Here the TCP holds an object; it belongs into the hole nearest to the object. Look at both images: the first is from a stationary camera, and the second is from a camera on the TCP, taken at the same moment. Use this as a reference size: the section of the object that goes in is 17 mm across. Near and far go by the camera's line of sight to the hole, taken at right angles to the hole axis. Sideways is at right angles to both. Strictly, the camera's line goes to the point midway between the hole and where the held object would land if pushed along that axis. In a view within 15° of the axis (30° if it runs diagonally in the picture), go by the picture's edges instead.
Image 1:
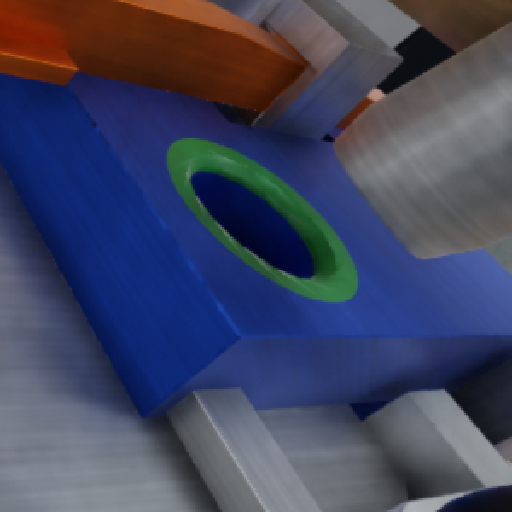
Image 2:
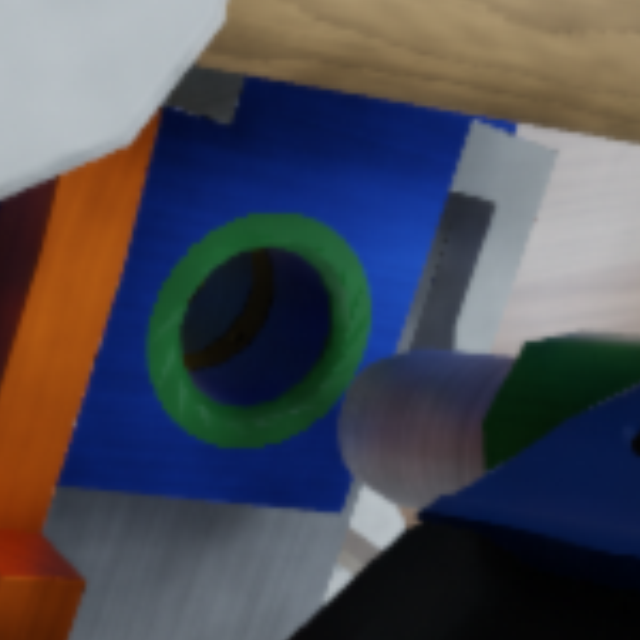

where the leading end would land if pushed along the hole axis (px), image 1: (286, 275)
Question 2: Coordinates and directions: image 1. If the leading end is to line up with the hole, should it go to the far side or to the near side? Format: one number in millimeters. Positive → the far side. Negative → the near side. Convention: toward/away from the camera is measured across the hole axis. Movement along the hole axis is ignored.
8
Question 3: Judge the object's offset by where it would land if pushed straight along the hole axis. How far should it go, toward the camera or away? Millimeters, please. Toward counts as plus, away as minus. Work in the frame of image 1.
-8 mm
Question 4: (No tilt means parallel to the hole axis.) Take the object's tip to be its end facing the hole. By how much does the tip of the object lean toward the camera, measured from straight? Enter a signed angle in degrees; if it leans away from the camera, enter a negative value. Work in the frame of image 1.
11°
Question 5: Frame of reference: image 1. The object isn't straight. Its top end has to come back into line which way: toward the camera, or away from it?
toward
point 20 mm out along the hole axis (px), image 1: (391, 90)
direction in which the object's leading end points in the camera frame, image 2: [-0.80, -0.08, 0.59]
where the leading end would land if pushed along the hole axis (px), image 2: (325, 386)
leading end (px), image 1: (375, 199)
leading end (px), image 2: (385, 423)
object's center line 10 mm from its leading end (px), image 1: (480, 145)
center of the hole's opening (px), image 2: (264, 332)
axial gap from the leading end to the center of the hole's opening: 13 mm
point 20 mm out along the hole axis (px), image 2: (363, 393)
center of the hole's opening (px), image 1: (260, 213)
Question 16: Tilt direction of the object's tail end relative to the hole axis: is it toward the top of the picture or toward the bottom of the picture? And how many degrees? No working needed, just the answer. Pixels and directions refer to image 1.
14 degrees down
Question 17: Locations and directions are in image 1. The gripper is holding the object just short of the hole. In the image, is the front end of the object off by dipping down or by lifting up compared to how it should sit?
up
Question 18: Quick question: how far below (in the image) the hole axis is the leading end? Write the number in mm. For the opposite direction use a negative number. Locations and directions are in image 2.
1
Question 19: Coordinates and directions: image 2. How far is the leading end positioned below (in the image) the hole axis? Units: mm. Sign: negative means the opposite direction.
1
